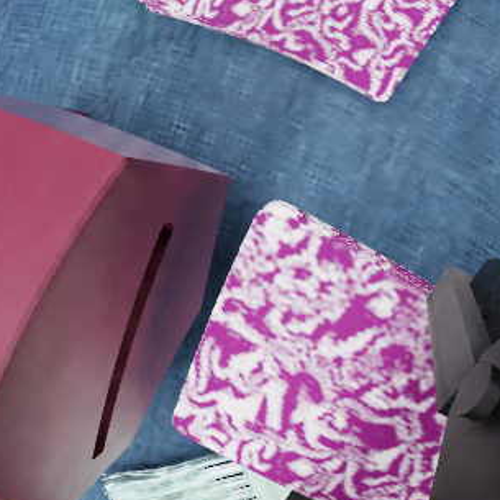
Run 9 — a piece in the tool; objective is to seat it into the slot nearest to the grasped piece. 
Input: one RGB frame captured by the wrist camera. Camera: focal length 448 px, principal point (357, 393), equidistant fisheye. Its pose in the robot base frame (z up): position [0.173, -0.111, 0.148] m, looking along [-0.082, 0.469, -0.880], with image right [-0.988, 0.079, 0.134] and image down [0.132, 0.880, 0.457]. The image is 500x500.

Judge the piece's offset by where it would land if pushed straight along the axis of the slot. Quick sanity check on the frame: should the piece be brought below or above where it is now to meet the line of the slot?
Below
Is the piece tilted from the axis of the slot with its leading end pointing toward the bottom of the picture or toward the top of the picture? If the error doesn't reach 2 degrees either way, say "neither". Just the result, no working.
neither
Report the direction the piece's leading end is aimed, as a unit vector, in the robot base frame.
[0.81, -0.57, -0.16]
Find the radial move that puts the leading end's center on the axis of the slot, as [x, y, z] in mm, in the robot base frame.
[8.1, 12.2, 0.1]
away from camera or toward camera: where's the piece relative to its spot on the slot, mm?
toward camera, 6 mm
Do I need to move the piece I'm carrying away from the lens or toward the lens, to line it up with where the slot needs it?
I need to move it away from the lens.
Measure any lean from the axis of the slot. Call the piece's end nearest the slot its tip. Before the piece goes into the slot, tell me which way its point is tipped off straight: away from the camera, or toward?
Toward
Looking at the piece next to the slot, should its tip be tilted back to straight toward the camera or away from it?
Its tip should be tilted back away from the camera.
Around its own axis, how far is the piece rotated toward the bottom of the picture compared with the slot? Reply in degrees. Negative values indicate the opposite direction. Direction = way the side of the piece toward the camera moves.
12
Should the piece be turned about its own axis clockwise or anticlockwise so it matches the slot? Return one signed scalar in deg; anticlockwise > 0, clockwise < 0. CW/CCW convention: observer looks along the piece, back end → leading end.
-12
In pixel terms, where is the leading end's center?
(206, 326)
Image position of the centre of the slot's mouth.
(123, 354)
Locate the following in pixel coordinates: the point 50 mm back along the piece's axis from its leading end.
(419, 439)
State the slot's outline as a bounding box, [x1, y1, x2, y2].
[92, 223, 173, 459]
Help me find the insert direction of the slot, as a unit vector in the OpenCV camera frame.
[-0.88, -0.46, -0.14]
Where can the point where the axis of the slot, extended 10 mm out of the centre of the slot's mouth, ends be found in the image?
(160, 375)
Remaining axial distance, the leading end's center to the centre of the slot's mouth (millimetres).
15 mm
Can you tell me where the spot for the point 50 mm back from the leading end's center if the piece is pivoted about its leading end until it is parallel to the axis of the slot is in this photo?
(423, 439)
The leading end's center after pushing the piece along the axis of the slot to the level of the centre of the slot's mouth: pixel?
(143, 293)
